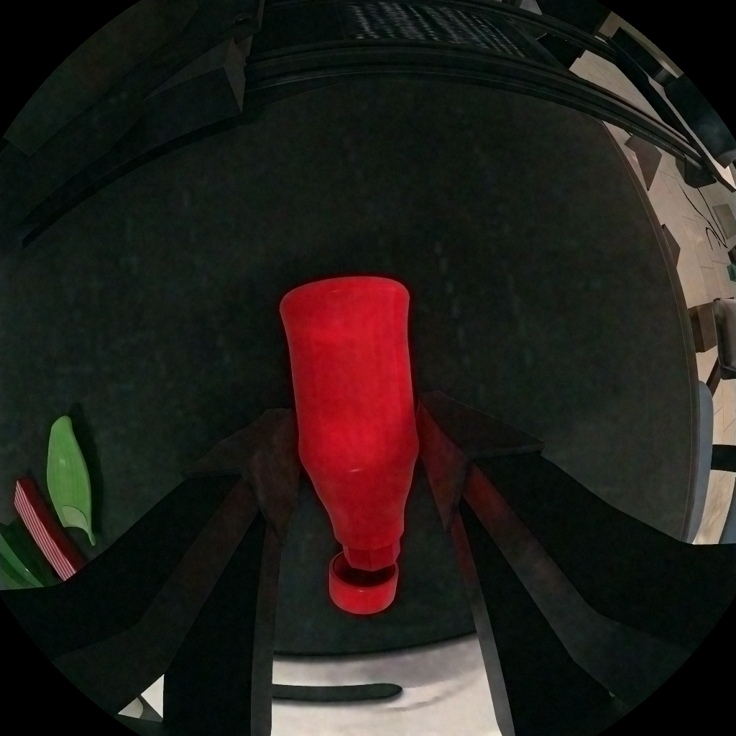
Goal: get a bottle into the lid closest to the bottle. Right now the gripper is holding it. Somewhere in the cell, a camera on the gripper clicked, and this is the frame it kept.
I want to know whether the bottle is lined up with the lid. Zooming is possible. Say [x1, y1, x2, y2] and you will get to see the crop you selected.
[290, 380, 580, 670]
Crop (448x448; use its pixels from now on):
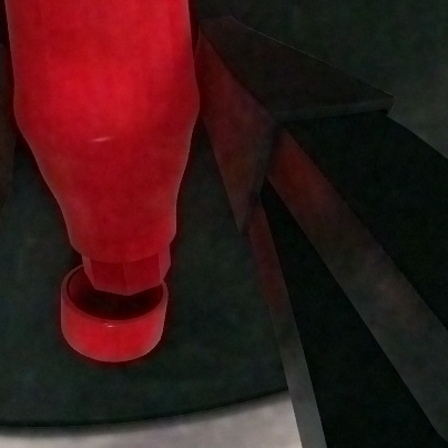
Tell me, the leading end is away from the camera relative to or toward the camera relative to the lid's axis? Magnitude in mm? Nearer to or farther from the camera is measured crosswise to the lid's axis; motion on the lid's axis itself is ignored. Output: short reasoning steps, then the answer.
Leading end at [127, 268], lid at [114, 288]
Gap along the axis ≈ 5.2 mm
Pushed straight in, it lands at [125, 288]
Its miss has a component of 0.0 px toward the camera
Scale that way ≈ 3.25 px/mm
Offset = 0.0 / 3.25 = 0.0 mm
Final answer: 0.0 mm
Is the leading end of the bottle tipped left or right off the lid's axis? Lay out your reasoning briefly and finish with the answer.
Leading end at [127, 268]
30 mm back along its center line: [110, 124]
If it were straight, that would be at [138, 122]
The difference has a component of 28.7 px left
At about 6.24 px/mm, that's 28.7 / 6.24 = 4.6 mm
Its back end leans asin(4.6 / 30) = 9° that way, so its leading end points right
Final answer: right
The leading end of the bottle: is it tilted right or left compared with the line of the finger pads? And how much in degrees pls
1° left
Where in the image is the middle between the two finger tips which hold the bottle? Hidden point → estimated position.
[102, 62]
